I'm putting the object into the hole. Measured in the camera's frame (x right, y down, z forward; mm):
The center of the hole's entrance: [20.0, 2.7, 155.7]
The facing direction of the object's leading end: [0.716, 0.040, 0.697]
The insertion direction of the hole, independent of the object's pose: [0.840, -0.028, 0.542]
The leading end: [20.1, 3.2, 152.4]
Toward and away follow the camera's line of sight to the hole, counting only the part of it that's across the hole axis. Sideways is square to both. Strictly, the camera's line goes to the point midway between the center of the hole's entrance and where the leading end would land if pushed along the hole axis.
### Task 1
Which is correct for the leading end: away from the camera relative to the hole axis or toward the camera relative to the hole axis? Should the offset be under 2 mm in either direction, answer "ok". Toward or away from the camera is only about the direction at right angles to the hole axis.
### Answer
toward
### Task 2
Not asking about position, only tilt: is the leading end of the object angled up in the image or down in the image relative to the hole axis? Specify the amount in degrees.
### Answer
down, 3 degrees
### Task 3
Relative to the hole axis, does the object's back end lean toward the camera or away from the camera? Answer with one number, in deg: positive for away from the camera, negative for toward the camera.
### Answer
-12
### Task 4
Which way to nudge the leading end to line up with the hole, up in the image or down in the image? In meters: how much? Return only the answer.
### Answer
up, 0.0006 m
